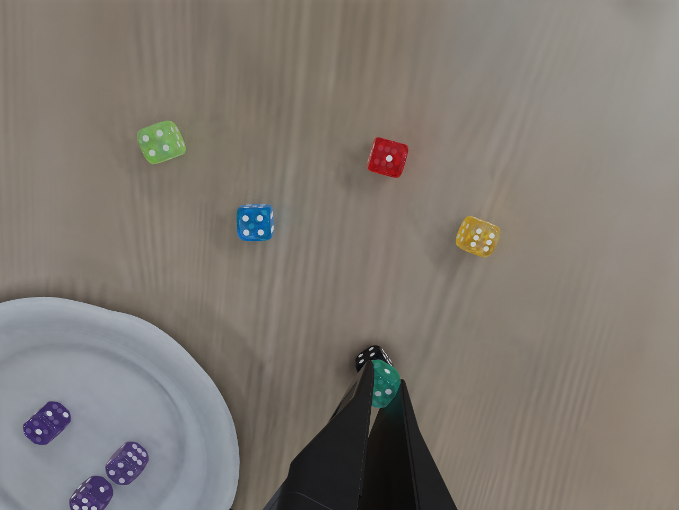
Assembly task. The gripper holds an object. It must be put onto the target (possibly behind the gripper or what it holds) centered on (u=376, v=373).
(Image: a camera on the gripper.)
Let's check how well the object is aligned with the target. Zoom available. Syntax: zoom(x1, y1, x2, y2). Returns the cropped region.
zoom(340, 320, 440, 420)
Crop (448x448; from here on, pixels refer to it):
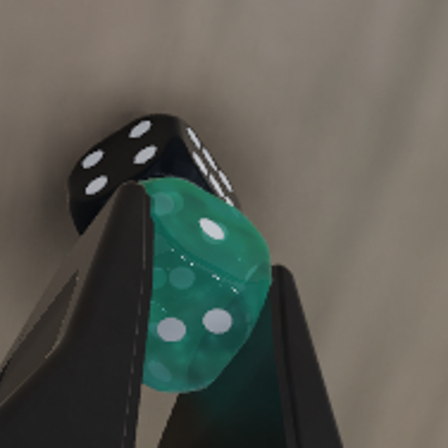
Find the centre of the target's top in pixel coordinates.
[162, 240]
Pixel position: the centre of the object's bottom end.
[171, 240]
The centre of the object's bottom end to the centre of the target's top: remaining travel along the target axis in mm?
9.4 mm
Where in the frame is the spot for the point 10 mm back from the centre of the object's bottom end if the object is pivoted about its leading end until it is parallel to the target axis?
[181, 293]
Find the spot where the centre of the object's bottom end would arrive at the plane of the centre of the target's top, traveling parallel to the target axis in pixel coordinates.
[162, 194]
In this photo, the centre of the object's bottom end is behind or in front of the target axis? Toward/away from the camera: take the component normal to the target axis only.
In front
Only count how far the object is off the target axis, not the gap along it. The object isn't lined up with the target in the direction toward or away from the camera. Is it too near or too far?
Too near
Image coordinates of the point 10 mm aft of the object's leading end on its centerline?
[171, 302]
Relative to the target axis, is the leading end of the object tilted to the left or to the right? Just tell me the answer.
Right
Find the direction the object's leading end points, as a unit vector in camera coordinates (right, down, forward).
[0.07, -0.34, 0.94]
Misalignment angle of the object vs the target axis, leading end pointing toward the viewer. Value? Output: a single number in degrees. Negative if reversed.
+4
